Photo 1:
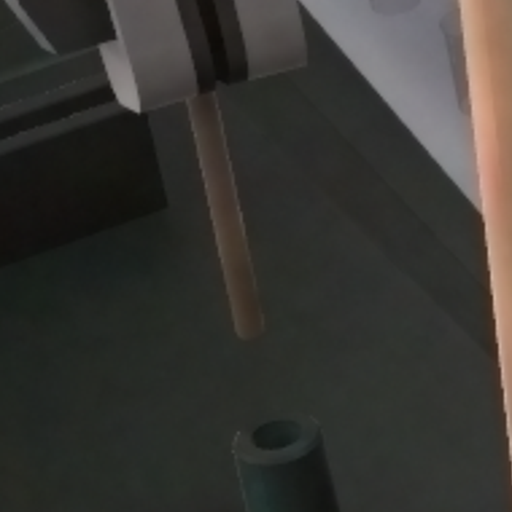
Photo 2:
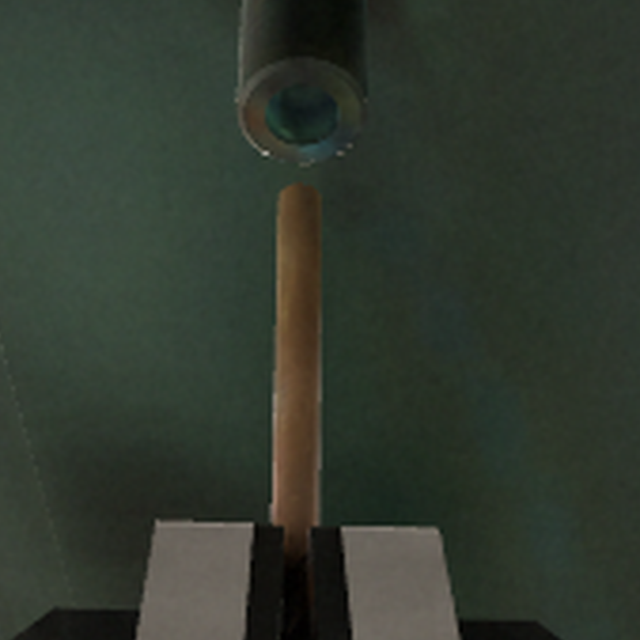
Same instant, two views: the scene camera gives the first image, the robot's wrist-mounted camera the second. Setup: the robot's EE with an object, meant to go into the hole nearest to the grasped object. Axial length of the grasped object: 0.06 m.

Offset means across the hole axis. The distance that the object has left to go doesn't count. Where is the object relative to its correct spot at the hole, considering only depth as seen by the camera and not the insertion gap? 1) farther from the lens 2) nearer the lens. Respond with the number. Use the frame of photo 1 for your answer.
1
